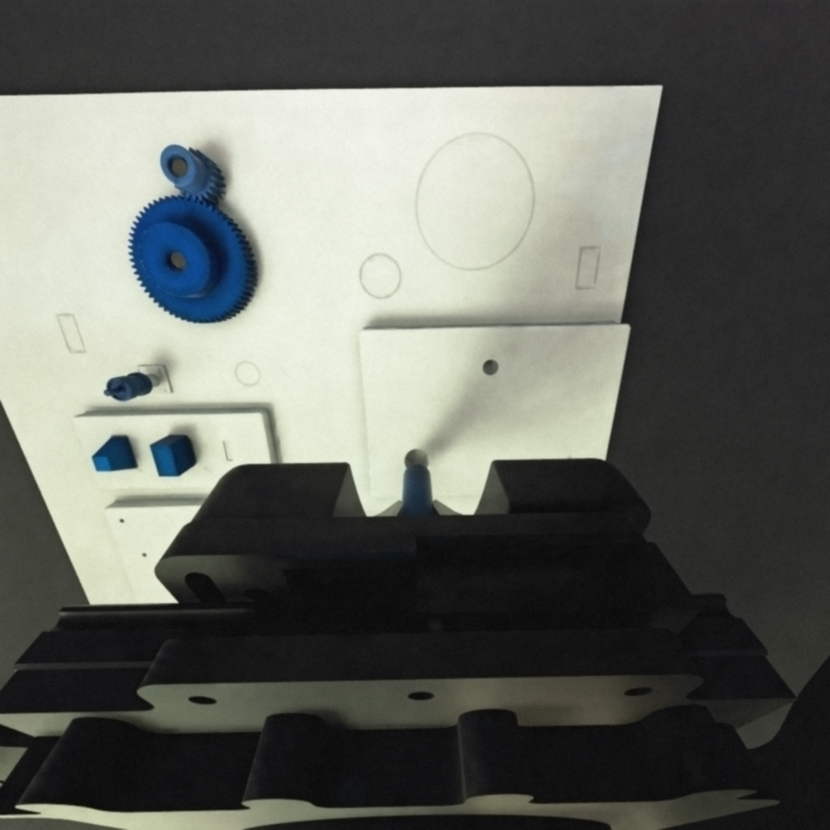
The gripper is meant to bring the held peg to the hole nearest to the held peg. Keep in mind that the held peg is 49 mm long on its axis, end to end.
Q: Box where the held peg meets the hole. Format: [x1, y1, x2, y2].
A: [360, 430, 460, 530]
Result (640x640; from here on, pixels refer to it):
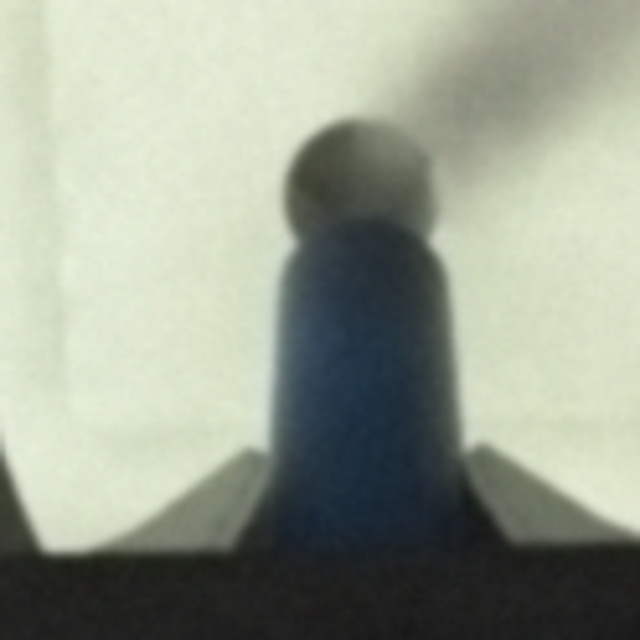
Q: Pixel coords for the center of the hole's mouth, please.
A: [360, 197]
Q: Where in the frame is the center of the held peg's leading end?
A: [363, 291]
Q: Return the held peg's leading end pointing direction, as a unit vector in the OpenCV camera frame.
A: [0.00, -0.34, 0.94]
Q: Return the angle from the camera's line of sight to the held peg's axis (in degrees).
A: 31
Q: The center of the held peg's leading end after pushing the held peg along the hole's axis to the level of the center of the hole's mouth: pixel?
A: [361, 215]
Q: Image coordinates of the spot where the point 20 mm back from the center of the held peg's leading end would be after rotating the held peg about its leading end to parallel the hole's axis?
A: [367, 411]
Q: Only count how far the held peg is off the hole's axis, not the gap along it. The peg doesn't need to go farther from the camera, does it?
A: No, it doesn't.
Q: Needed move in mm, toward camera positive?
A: 1.9 mm
